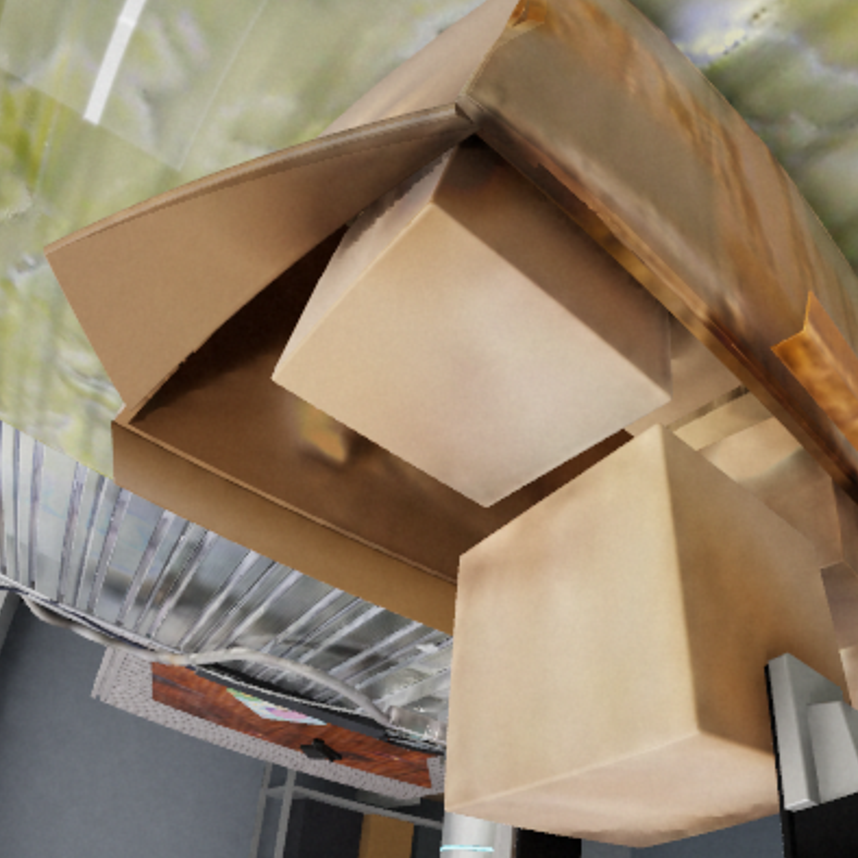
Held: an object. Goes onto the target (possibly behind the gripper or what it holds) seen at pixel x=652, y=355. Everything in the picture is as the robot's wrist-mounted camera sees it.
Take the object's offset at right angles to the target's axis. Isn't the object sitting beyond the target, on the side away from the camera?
No
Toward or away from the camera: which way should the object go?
Away from the camera
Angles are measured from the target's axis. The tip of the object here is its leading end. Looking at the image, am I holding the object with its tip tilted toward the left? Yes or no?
Yes
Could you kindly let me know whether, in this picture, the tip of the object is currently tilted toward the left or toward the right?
The tip is tilted toward the left.
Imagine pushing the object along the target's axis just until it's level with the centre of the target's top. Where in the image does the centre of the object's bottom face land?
(640, 335)
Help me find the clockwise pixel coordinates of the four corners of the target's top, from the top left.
(517, 350), (669, 242), (785, 363), (639, 442)
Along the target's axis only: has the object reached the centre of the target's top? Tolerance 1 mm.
no
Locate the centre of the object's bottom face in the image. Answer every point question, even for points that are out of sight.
(639, 549)
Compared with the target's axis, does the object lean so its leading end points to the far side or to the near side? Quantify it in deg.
far side, 4 degrees
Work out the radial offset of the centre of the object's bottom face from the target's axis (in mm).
8.2 mm
